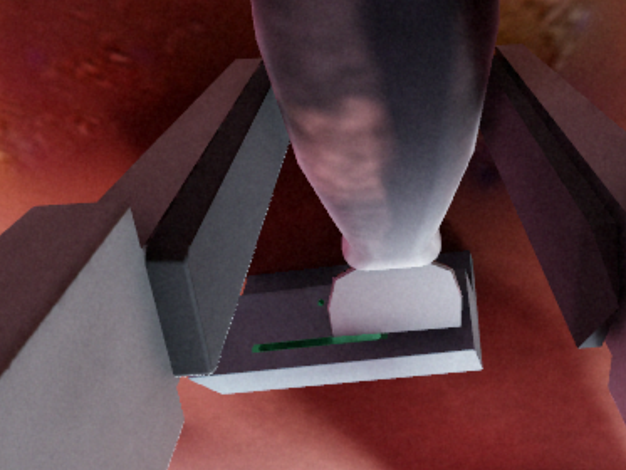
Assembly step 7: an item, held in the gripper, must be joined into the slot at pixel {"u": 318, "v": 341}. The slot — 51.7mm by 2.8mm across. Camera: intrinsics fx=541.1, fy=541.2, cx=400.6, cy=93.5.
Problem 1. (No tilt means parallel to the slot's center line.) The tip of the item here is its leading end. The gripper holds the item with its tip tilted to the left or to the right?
The tip is tilted to the left.

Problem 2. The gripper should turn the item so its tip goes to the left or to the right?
So the tip goes to the right.

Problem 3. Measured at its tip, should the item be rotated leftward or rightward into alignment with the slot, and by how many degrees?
Rightward, 12°

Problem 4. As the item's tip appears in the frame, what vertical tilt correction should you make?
Tip tilted down

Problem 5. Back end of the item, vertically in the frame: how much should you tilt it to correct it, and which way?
4°, up

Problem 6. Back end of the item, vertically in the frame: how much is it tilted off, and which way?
4°, down

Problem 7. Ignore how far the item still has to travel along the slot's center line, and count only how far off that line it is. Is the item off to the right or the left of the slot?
It's off to the right.

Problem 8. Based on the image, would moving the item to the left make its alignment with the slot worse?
No

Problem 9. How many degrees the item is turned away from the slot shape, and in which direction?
2° counterclockwise
